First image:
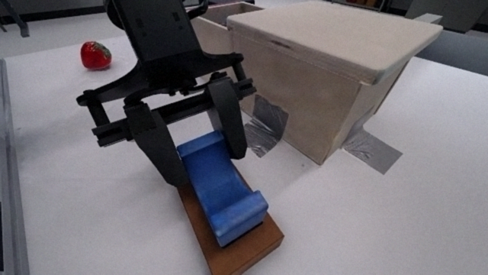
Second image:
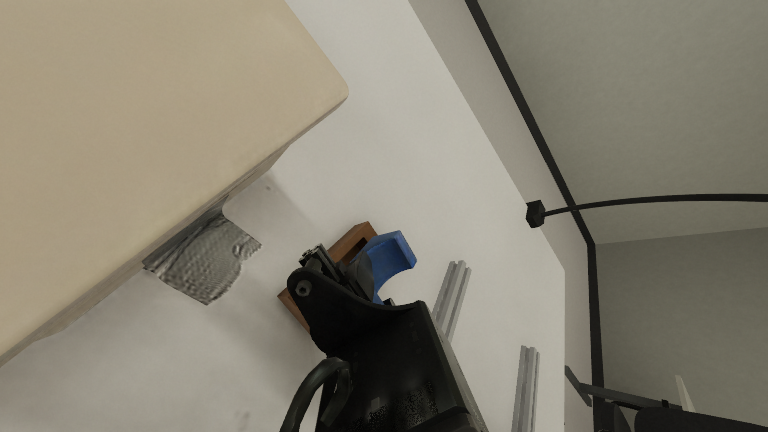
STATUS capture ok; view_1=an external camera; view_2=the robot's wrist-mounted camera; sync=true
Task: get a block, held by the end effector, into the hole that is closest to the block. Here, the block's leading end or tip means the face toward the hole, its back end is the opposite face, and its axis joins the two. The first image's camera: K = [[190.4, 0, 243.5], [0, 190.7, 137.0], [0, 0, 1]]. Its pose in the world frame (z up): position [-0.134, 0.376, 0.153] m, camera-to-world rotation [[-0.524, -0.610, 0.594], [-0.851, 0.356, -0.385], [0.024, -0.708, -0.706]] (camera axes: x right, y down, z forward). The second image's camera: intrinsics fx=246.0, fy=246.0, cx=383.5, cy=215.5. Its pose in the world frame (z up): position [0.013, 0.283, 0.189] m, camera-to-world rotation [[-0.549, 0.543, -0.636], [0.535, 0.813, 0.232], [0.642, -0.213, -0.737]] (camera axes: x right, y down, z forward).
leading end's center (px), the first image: [220, 192]
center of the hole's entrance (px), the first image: [222, 197]
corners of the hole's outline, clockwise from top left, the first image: [187, 176], [222, 160], [263, 222], [222, 249]
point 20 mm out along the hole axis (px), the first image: [220, 182]
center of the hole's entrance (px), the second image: [350, 275]
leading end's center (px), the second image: [362, 274]
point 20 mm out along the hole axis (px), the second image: [366, 274]
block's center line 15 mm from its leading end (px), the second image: [376, 273]
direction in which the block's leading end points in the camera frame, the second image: [-0.73, 0.23, 0.64]
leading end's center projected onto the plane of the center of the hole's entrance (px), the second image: [353, 275]
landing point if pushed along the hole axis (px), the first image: [221, 200]
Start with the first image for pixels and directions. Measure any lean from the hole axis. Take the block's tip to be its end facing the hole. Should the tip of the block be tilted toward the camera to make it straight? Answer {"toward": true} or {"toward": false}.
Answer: {"toward": true}
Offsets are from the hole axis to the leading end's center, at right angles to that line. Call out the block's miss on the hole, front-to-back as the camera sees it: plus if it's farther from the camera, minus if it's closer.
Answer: -2.3 mm
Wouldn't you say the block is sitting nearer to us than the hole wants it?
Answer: Yes
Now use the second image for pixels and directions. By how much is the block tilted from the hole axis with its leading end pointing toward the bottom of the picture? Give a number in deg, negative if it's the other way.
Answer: 2
